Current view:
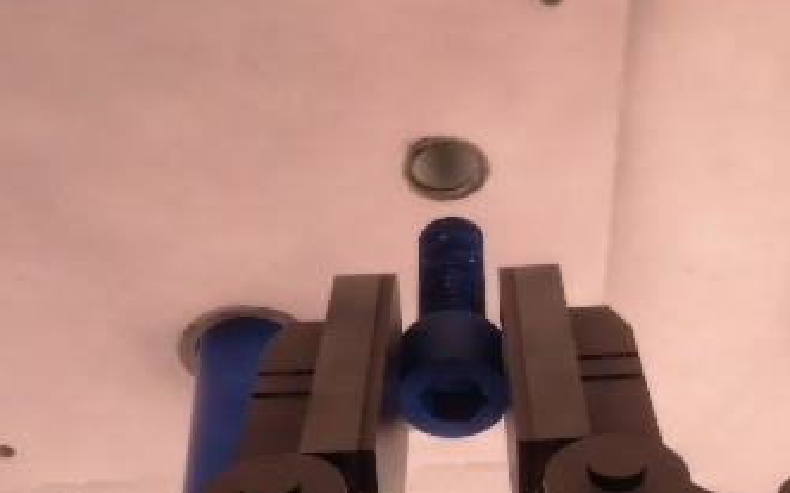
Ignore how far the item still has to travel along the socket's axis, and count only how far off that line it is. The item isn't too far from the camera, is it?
No, it isn't.
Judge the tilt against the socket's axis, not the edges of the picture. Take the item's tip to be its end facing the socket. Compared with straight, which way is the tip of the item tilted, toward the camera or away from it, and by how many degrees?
Away from the camera, 7°
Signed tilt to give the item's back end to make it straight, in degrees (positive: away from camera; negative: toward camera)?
+7°
